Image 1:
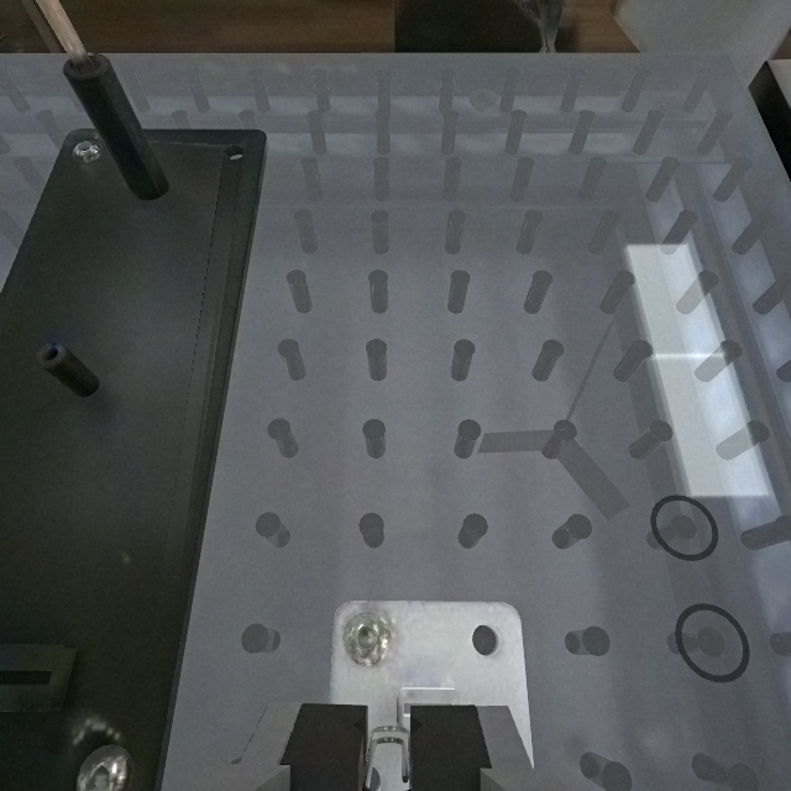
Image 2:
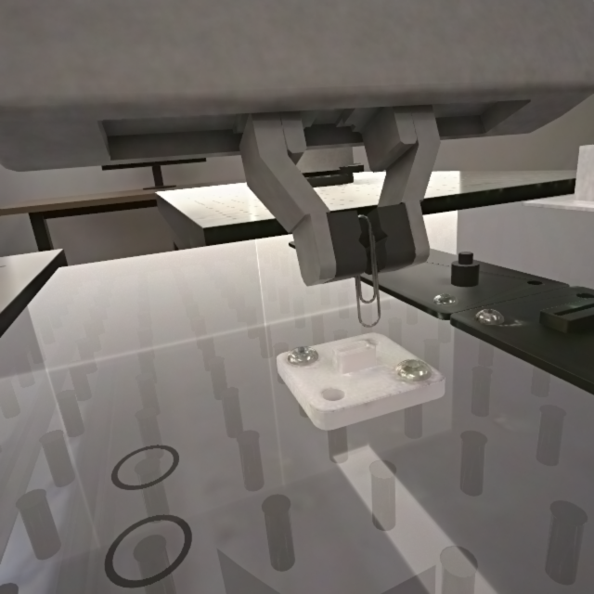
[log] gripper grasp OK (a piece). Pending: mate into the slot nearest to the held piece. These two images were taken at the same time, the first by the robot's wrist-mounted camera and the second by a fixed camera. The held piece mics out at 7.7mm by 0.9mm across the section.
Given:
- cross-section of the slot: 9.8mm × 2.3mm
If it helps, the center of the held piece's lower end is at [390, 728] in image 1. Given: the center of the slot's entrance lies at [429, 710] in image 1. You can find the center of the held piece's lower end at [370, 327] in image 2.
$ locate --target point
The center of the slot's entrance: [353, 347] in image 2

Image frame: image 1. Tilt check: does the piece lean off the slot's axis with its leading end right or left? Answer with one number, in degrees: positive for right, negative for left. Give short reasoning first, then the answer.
Leading end at [390, 728]
30 mm back along its center line: [385, 785]
If it were straight, that would be at [387, 755]
The difference has a component of 2.0 px left
At about 7.76 px/mm, that's 2.0 / 7.76 = 0.3 mm
Its back end leans asin(0.3 / 30) = 1° that way, so its leading end points right
So: 1
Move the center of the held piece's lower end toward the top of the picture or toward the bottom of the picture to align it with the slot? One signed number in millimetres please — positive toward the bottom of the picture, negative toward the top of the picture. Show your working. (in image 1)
Leading end at [390, 728], slot at [429, 710]
Gap along the axis ≈ 4.0 mm
Pushed straight in, it lands at [391, 725]
Its miss has a component of 15.4 px toward the bottom of the picture
Scale that way ≈ 6.18 px/mm
Offset = 15.4 / 6.18 = 2.5 mm
So: -2.5
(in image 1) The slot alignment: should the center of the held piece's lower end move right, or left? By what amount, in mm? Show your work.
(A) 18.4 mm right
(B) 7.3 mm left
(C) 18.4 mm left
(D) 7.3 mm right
Leading end at [390, 728], slot at [429, 710]
Gap along the axis ≈ 4.0 mm
Pushed straight in, it lands at [391, 725]
Its miss has a component of 38.6 px left
Scale that way ≈ 5.3 px/mm
Offset = 38.6 / 5.3 = 7.3 mm
So: D
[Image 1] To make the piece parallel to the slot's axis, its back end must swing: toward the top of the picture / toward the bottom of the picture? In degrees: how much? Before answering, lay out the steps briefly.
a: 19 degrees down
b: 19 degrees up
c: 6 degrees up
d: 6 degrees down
Leading end at [390, 728]
30 mm back along its center line: [385, 785]
If it were straight, that would be at [387, 755]
The difference has a component of 30.3 px toward the bottom of the picture
At about 9.39 px/mm, that's 30.3 / 9.39 = 3.2 mm
Its back end leans asin(3.2 / 30) = 6° that way, so its leading end points toward the top of the picture
So: c
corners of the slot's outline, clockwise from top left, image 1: [404, 703], [455, 703], [455, 717], [404, 717]
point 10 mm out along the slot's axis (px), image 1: [432, 715]
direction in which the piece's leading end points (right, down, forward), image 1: [0.01, 0.35, 0.94]
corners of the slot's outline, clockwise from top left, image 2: [337, 349], [366, 342], [369, 345], [340, 352]
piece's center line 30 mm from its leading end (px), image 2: [362, 230]
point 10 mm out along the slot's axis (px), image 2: [352, 316]
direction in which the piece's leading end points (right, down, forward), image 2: [0.11, 0.97, 0.21]
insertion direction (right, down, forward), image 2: [0.08, 0.95, 0.31]
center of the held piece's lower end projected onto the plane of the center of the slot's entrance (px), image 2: [370, 339]
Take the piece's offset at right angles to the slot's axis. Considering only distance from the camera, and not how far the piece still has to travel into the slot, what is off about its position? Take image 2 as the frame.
It is too far from the camera
